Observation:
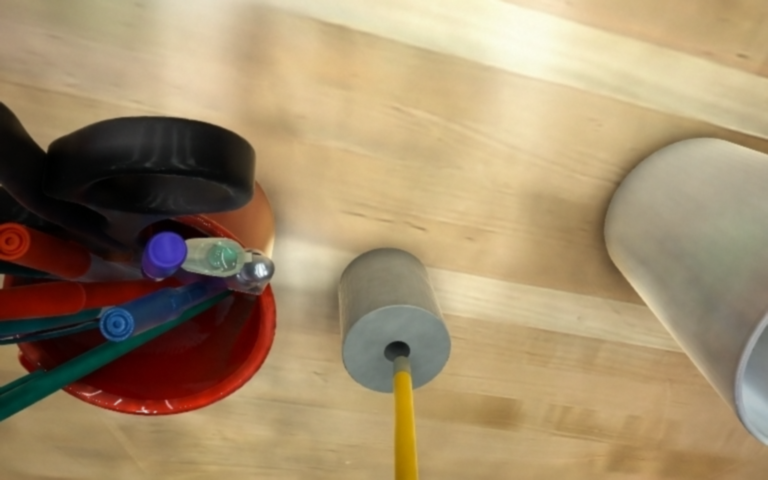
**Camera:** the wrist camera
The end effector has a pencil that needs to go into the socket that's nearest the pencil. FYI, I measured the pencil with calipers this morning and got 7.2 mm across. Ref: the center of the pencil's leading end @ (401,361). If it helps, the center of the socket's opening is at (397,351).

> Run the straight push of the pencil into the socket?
Not yet. Tilt the pencil's rear end 4 deg right and 12 deg away from the camera, pivoting on its leading end. Shift the pencil 3.7 mm away from the camera. Then push it straight in.
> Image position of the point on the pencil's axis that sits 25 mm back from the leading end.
(402,392)
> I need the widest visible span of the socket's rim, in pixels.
26 px
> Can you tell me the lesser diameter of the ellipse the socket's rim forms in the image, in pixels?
21 px
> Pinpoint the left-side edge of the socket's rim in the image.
(384,354)
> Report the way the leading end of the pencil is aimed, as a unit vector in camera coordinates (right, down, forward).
[0.01, -0.27, 0.96]
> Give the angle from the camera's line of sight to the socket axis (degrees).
39 deg
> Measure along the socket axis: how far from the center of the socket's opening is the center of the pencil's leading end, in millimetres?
11.5 mm
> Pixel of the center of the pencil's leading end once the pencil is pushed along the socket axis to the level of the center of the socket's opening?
(398,344)
